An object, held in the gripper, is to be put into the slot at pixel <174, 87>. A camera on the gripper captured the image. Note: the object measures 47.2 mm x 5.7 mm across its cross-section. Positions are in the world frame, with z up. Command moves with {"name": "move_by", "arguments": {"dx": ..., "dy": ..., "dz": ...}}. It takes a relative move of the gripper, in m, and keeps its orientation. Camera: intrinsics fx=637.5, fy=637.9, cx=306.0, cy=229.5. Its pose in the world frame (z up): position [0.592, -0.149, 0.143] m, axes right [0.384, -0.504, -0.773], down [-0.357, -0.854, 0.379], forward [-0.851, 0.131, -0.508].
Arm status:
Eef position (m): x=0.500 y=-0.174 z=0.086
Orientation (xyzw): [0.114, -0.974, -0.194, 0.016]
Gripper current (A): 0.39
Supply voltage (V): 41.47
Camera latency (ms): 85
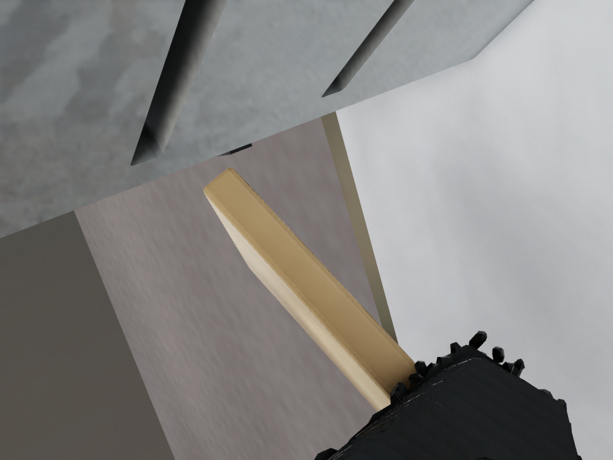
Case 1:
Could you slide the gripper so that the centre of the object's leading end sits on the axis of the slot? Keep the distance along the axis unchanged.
{"name": "move_by", "arguments": {"dx": 0.023, "dy": 0.000, "dz": 0.009}}
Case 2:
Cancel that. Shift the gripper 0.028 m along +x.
{"name": "move_by", "arguments": {"dx": 0.028, "dy": 0.000, "dz": 0.000}}
